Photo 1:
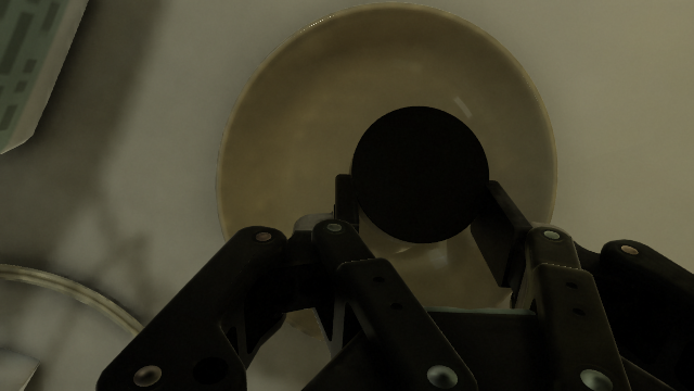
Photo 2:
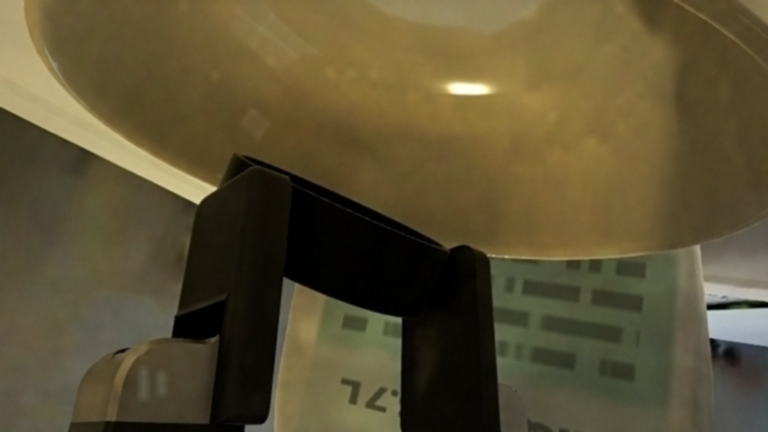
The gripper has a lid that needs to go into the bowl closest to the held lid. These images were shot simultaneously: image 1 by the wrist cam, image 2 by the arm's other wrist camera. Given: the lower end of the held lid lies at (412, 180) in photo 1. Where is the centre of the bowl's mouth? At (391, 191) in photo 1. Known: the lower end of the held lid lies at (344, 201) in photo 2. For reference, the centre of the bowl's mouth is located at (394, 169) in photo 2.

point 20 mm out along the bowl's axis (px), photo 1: (399, 203)
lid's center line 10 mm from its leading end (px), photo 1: (418, 175)
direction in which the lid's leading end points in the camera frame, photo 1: [-0.08, 0.14, 0.99]
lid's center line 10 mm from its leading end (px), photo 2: (325, 244)
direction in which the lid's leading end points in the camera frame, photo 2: [0.42, -0.91, -0.04]
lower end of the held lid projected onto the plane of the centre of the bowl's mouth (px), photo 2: (353, 162)
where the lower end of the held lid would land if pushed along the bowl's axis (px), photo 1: (408, 176)
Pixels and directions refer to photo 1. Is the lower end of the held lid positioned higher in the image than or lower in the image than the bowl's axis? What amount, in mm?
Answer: higher, 6.0 mm
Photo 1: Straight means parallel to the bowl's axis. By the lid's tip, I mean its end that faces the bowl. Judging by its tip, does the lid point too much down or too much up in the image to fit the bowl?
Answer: down
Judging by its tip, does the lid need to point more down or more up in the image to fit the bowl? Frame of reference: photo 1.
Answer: up
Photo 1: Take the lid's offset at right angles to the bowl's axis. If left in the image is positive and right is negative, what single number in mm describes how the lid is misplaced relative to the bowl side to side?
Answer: -6.7 mm
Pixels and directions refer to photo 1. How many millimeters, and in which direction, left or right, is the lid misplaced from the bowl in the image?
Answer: 6.7 mm, right
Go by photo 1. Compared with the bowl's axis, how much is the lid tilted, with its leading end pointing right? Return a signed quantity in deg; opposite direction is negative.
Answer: -1
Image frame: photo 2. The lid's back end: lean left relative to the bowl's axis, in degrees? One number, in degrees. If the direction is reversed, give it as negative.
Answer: 12
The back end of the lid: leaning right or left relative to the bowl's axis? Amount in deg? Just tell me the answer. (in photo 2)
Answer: left, 12 degrees
